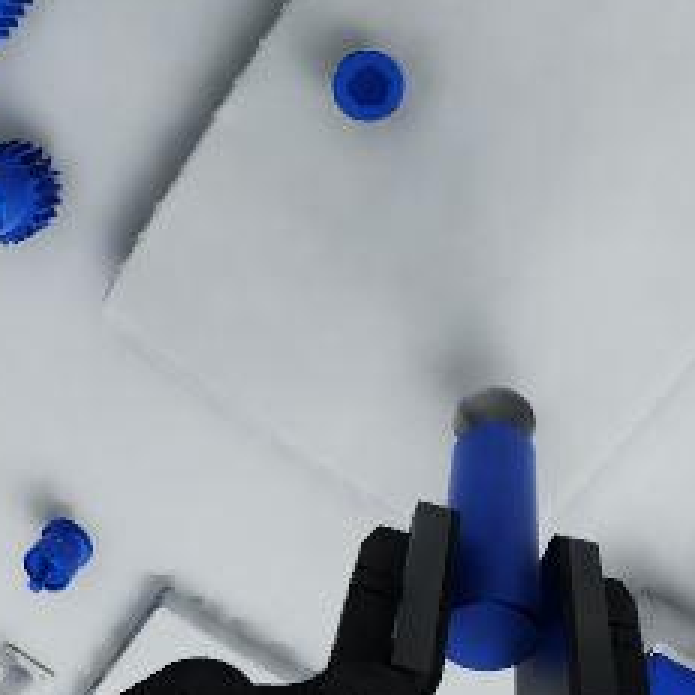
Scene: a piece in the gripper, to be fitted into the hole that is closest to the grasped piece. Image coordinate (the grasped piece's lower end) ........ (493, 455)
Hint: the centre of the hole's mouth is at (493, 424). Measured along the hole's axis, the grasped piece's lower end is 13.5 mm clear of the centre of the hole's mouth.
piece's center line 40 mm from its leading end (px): (488, 597)
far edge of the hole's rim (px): (493, 459)
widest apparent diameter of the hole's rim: 82 px
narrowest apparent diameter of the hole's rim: 72 px
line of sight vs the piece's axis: 34°
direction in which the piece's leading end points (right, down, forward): [0.07, -0.32, 0.95]
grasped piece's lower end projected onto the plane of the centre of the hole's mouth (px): (494, 425)
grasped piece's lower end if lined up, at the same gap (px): (493, 454)

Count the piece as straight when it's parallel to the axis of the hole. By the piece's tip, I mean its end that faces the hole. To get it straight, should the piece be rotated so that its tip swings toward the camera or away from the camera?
Away from the camera

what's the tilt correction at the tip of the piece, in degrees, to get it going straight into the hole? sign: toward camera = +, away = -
-6°
